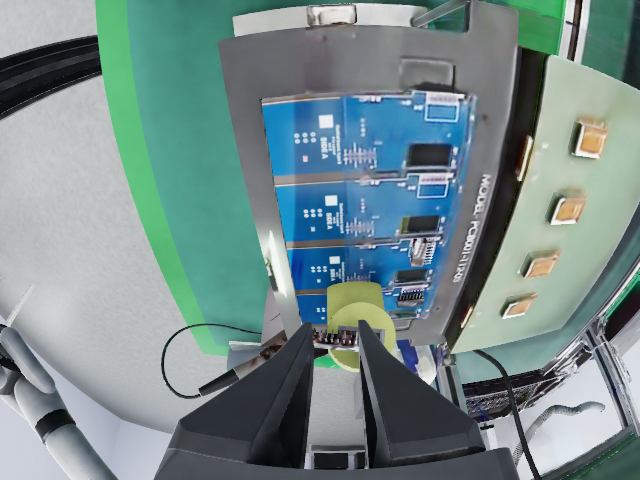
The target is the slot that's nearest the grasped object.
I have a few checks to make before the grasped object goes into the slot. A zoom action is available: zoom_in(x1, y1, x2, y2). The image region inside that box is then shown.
zoom_in(270, 260, 420, 410)
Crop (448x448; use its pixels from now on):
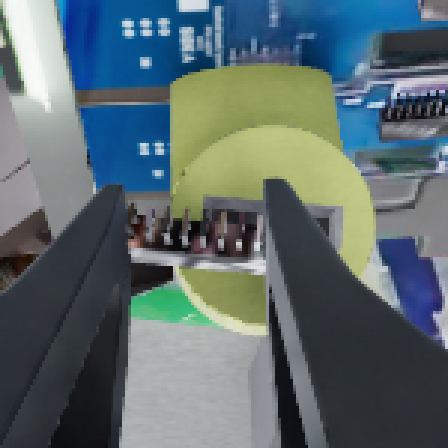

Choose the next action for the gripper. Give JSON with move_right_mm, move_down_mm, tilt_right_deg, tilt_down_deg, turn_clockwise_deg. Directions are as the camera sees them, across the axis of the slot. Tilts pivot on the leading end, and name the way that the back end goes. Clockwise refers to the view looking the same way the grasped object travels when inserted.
{"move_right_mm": 13.7, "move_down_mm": -9.8, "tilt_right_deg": 2, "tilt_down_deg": 6, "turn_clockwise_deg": 0}

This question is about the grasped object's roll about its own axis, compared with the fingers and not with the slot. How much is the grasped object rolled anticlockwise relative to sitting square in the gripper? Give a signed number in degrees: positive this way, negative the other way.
-7

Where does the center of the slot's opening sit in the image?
(272, 223)

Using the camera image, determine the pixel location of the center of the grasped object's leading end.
(198, 252)

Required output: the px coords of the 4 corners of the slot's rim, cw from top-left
(213, 198), (335, 208), (332, 246), (209, 237)

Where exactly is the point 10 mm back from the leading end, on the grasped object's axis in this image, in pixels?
(195, 233)

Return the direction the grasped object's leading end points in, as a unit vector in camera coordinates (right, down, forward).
[0.09, 0.59, 0.80]

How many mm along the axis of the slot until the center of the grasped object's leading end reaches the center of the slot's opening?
Can't tell exactly when looking along the axis: roughly 14 to 31 mm. A look from the side would help.

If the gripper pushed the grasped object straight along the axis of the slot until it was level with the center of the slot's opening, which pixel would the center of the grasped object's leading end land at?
(199, 277)

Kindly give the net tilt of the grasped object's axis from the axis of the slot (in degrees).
6
